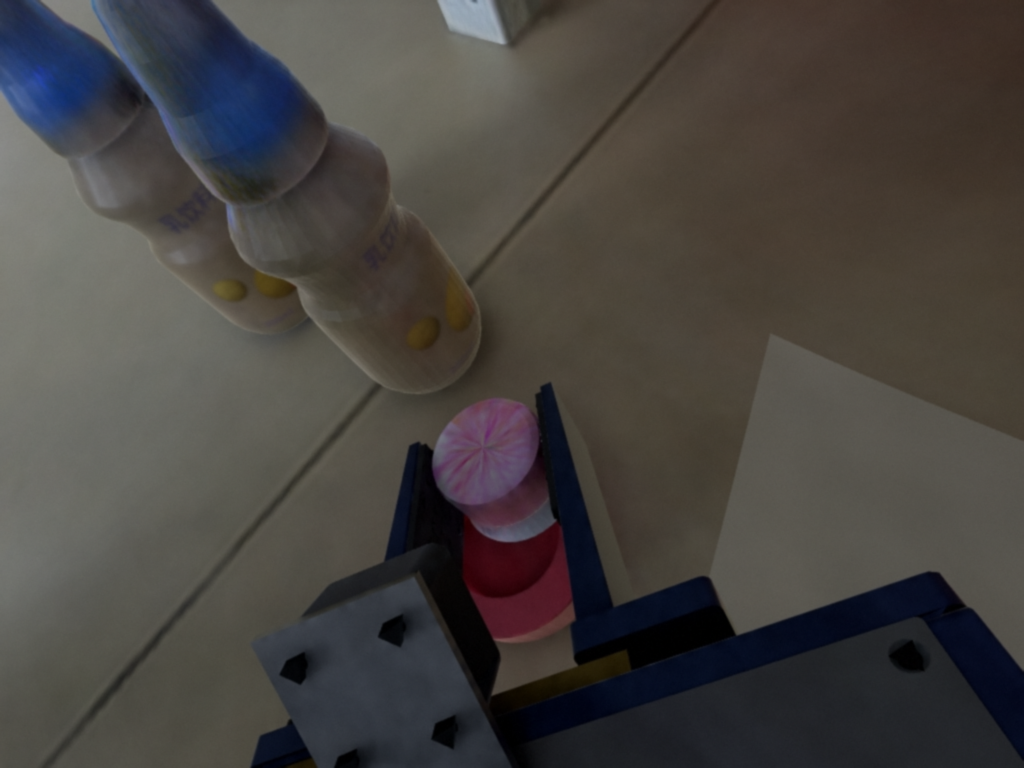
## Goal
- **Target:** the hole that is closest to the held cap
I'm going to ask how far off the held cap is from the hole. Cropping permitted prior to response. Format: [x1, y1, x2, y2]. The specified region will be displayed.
[380, 350, 690, 660]
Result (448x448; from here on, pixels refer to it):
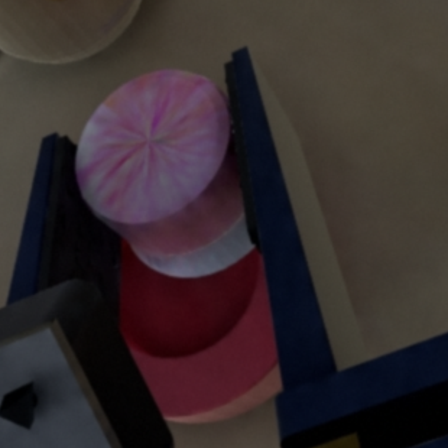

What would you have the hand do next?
Tilt the held cap's rear end 6° to the right and 8° toward the bottom of the picture, pivoting on its leading end. Shift the held cap 12 mm to the left and 12 mm toward the bottom of the picture. Then guide it straight in.
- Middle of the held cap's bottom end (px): [199, 192]
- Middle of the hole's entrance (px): [173, 265]
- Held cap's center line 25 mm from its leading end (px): [150, 141]
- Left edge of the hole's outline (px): [91, 271]
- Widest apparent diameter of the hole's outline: 181 px
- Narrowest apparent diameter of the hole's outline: 163 px
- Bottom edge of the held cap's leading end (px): [194, 277]
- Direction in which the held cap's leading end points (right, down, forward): [0.41, 0.53, 0.75]
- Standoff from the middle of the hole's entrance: 17 mm
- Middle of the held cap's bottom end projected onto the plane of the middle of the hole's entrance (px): [221, 213]
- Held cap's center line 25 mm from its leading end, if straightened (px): [161, 156]
